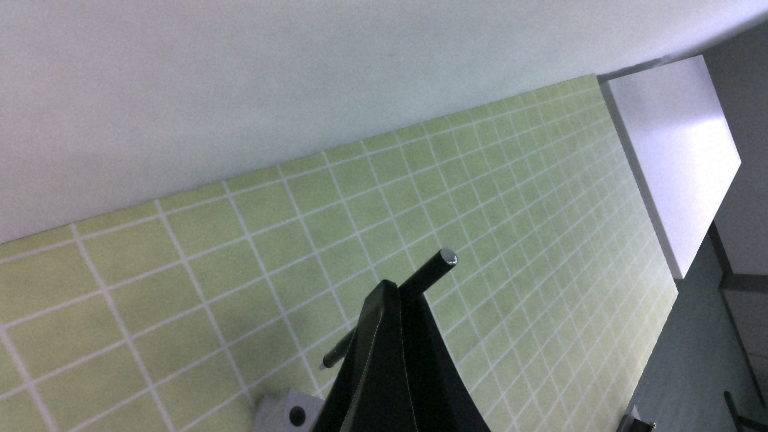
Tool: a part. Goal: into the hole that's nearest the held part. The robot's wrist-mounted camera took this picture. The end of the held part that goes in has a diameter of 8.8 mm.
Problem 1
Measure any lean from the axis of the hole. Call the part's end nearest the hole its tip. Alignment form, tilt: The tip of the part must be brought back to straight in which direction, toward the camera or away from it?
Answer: The tip must be brought back 24° toward the camera.
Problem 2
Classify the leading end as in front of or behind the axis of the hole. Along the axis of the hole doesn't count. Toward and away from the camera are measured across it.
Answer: Behind
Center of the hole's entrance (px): [297, 416]
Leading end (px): [320, 367]
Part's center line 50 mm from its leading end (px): [352, 340]
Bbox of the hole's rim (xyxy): [289, 406, 305, 426]
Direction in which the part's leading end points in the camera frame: [-0.51, 0.68, 0.53]
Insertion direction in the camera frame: [-0.59, 0.80, 0.14]
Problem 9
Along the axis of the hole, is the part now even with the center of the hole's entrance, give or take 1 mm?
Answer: No
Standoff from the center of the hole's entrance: 19.6 mm
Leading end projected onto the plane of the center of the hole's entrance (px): [305, 387]
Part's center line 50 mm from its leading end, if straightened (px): [362, 314]
